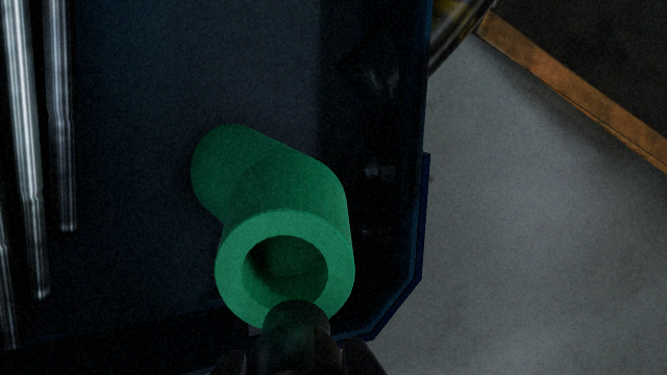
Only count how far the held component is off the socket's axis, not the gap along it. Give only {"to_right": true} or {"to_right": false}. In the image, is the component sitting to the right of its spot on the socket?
{"to_right": true}
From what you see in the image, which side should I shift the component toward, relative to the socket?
The left
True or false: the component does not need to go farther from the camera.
True
